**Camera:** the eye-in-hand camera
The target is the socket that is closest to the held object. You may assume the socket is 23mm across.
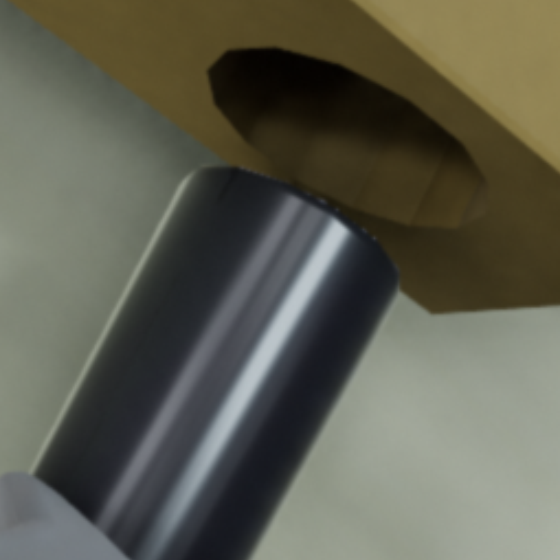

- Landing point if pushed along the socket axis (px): (328, 167)
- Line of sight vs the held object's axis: 70.7°
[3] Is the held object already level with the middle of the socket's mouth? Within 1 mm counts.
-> No
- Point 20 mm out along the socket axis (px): (224, 377)
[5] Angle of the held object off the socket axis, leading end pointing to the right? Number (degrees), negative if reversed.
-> 0.7
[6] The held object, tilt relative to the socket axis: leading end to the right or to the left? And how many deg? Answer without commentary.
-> 0.7° right
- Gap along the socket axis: 6.0 mm
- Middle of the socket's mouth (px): (346, 142)
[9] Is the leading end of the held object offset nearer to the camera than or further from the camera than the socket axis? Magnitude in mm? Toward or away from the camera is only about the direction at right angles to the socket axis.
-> 5.8 mm further
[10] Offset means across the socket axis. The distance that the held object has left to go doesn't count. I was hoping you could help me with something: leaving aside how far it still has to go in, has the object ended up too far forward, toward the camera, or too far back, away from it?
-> back
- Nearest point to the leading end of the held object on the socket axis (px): (311, 210)
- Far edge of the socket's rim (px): (320, 192)
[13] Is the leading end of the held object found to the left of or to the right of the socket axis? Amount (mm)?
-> 0.4 mm left
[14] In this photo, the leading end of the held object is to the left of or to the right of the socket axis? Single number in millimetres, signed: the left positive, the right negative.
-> 0.4
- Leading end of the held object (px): (294, 231)
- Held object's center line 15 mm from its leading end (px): (202, 402)
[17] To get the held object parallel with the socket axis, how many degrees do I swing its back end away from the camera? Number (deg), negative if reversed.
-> -0.4
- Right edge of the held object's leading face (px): (402, 289)
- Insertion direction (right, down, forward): [0.43, -0.85, 0.29]
